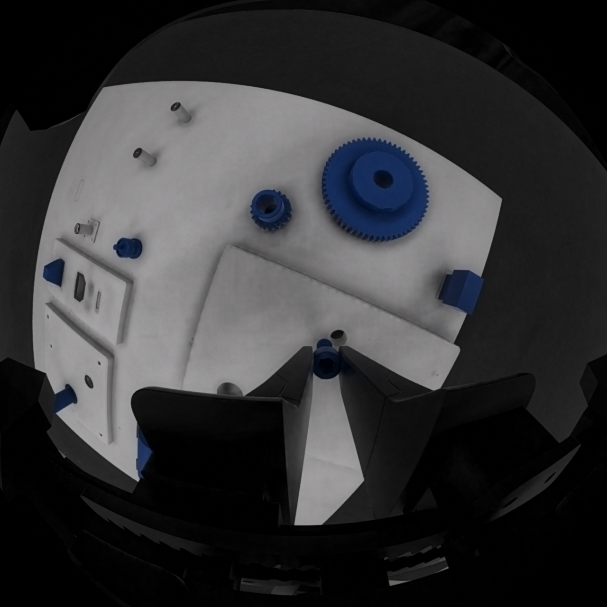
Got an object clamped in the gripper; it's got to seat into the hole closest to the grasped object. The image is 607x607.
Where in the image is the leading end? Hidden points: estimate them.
(324, 345)
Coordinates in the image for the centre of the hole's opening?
(338, 338)
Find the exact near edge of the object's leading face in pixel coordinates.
(322, 338)
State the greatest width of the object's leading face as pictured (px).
16 px
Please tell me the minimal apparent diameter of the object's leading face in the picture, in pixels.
15 px
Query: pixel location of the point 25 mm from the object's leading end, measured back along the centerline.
(326, 363)
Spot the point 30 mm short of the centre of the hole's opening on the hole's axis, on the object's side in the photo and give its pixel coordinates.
(345, 357)
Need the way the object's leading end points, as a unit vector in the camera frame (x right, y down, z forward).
[0.04, -0.13, 0.99]
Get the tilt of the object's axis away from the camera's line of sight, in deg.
18 degrees
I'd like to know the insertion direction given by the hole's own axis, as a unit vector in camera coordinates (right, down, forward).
[0.04, -0.13, 0.99]
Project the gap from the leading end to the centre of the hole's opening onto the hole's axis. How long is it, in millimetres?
2.8 mm
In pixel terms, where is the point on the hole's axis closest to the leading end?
(339, 339)
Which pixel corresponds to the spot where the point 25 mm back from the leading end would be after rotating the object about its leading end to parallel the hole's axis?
(326, 363)
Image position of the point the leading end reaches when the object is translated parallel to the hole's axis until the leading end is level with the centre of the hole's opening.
(324, 344)
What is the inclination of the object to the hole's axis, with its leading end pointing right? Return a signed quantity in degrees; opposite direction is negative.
0
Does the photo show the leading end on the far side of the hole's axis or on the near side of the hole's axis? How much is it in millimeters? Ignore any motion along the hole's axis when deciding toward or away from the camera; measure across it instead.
Far side, 1.4 mm
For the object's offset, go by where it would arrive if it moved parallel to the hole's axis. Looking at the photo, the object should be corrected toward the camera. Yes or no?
Yes
